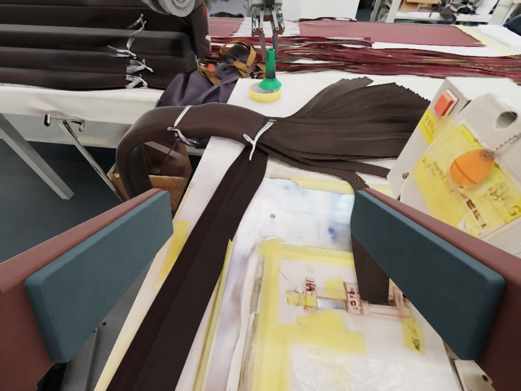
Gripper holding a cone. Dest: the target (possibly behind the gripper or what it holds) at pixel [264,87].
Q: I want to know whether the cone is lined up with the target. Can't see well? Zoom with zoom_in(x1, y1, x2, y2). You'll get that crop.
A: zoom_in(220, 20, 320, 120)
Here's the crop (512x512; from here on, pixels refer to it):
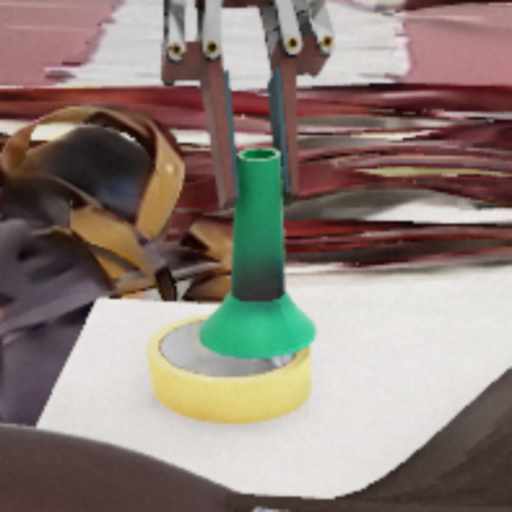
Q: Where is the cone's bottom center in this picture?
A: (257,334)
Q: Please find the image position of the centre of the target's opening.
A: (228,347)
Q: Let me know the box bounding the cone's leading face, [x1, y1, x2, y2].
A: [198, 311, 316, 358]
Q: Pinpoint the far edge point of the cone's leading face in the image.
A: (257,311)
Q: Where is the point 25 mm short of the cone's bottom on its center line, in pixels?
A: (257,289)
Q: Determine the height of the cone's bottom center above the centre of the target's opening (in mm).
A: 4
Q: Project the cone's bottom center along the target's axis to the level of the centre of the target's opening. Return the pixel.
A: (257,341)
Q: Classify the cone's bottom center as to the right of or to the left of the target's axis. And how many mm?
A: 17 mm right
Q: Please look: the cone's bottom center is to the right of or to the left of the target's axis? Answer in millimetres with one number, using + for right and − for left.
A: 17
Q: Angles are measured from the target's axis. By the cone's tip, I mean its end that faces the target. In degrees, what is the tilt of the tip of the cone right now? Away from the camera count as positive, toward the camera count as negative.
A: -2°
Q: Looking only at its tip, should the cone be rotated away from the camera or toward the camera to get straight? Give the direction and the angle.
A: Away from the camera, 2°
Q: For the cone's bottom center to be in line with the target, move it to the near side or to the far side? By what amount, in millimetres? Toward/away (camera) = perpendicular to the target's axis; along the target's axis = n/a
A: Unclear from this view: probably between 20 mm to the near side and 6 mm to the near side. I'd look again from closer, or from another side.
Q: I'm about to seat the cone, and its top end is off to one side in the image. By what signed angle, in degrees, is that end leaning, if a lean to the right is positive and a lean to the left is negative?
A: -2°
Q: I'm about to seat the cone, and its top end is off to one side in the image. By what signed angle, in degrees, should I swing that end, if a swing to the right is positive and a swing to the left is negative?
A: 2°
